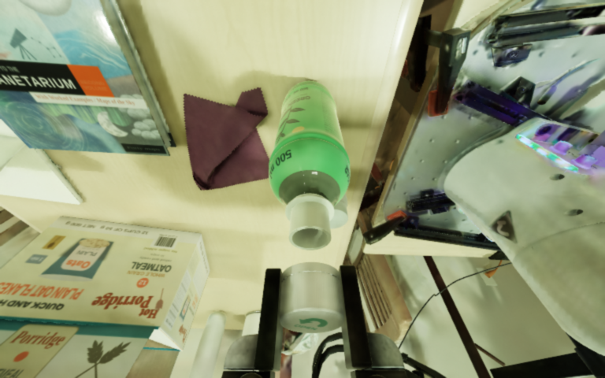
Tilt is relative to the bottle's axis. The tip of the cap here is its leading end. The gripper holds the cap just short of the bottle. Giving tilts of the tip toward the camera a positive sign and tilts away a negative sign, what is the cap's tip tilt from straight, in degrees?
-3°
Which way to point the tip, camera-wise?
Toward the camera.
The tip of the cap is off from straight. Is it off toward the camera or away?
away
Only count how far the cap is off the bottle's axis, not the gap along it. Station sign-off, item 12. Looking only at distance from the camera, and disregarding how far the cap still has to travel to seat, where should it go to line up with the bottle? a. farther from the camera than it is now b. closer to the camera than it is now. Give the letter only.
b
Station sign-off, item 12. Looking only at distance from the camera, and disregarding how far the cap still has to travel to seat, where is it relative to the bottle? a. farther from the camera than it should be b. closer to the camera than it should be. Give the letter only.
a
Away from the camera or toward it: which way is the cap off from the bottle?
away
